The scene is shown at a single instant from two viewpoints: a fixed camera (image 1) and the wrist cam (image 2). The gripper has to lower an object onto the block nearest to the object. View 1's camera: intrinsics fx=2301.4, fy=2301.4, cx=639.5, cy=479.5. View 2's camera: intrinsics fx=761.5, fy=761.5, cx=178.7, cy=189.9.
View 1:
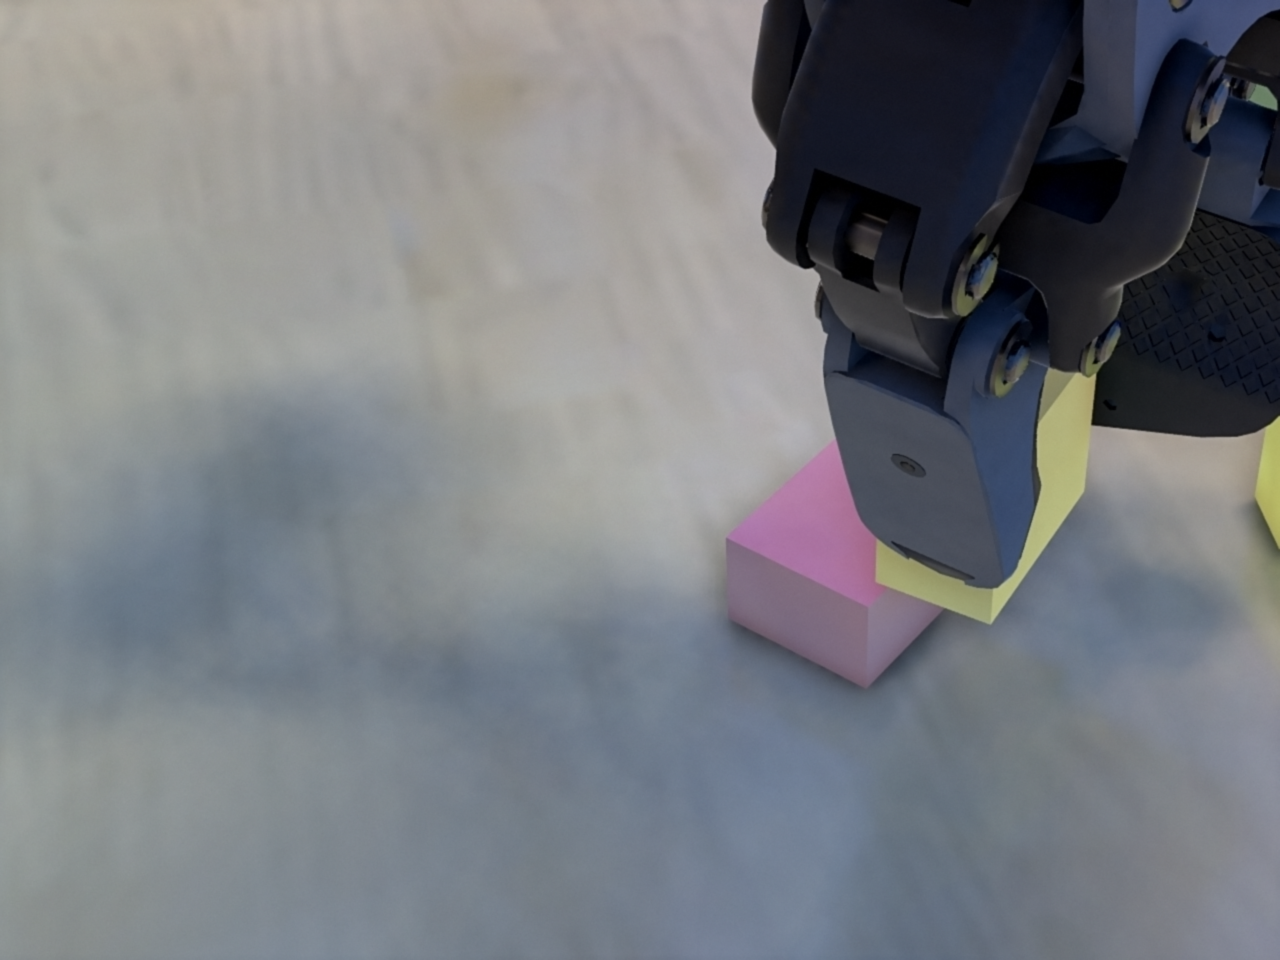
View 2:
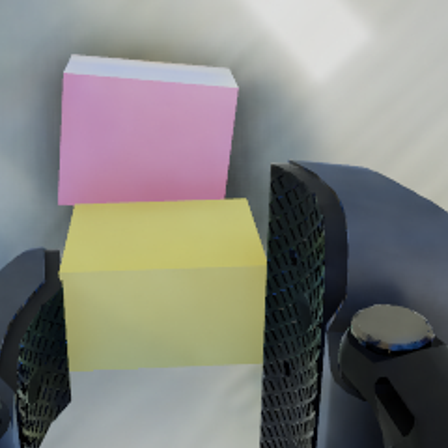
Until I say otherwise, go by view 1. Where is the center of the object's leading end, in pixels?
(981, 535)

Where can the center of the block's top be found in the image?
(857, 513)

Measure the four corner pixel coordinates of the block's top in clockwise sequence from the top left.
(724, 537), (847, 426), (988, 489), (868, 607)

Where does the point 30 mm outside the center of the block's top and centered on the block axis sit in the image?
(860, 341)

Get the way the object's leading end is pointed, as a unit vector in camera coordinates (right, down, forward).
[0.05, 0.76, 0.65]

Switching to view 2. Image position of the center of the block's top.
(146, 147)

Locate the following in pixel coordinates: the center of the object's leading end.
(162, 244)

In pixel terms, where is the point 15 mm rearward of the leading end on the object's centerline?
(163, 284)

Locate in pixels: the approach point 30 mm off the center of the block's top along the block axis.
(145, 215)

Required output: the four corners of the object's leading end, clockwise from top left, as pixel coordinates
(74, 204), (246, 198), (245, 282), (81, 289)

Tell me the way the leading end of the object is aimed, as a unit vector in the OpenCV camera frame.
[-0.03, -0.36, 0.93]

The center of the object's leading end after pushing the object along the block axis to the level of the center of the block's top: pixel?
(162, 240)

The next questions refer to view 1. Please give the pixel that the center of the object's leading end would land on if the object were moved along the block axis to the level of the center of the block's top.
(981, 545)

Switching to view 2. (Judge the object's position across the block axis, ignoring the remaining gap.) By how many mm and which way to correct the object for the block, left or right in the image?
2.6 mm left

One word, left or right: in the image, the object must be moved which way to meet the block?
left

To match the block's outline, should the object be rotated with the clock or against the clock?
with

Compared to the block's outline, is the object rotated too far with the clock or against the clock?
against

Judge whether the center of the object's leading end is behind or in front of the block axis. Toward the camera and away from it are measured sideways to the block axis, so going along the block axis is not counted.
Behind

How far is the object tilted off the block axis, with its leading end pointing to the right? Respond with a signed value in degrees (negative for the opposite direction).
0

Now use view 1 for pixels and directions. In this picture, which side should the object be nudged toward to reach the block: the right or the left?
It should be nudged toward the left.

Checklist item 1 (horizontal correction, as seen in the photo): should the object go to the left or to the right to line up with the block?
Left
